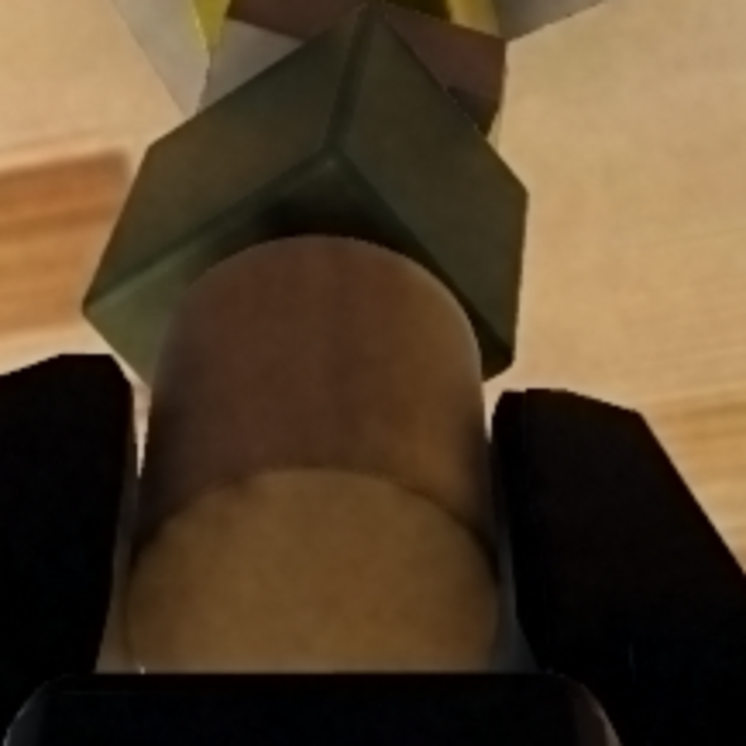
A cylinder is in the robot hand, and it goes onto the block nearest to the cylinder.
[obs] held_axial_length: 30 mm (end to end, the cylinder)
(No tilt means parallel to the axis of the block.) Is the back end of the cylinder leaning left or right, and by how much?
Right, 7°

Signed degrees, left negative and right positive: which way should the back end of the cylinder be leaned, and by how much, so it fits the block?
-7°

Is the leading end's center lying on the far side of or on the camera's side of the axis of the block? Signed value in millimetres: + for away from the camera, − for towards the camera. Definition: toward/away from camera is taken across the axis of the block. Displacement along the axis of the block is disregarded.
-2.7

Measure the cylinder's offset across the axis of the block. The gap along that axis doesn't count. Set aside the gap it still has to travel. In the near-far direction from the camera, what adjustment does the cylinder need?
Move it farther from the camera.

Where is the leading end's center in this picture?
(318, 369)

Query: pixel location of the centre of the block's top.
(294, 341)

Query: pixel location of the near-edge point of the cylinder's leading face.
(350, 234)

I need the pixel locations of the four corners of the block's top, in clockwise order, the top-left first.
(71, 312), (332, 148), (520, 369), (259, 516)

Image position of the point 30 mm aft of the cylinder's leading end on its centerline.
(313, 612)

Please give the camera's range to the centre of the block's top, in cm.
19.5 cm

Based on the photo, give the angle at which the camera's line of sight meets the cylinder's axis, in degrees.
36 degrees

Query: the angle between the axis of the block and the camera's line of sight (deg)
36 degrees

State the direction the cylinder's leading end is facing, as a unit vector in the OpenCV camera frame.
[-0.01, -0.45, 0.89]

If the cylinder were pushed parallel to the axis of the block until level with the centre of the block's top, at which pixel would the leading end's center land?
(328, 323)

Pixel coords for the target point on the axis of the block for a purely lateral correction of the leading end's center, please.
(282, 387)

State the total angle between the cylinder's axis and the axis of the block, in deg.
7 degrees
